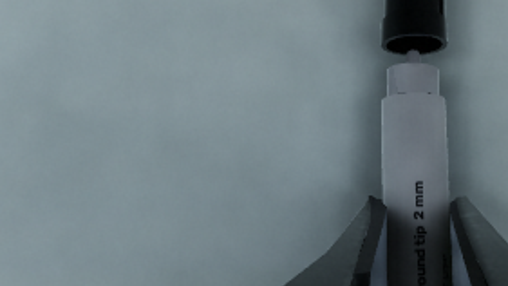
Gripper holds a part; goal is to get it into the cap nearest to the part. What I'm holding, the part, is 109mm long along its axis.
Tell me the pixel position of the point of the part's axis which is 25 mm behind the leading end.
(416, 149)

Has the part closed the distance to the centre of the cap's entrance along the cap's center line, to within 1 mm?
Yes

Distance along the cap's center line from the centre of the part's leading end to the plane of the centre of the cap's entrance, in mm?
0.7 mm

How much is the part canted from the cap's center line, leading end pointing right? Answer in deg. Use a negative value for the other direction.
0

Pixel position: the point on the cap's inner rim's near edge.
(414, 35)

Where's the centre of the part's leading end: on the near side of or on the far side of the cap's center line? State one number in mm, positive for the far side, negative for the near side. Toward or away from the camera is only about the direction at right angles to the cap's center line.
1.6

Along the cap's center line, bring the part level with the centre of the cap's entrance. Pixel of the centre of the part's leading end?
(413, 47)

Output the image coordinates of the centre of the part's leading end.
(413, 50)

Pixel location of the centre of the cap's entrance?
(414, 45)
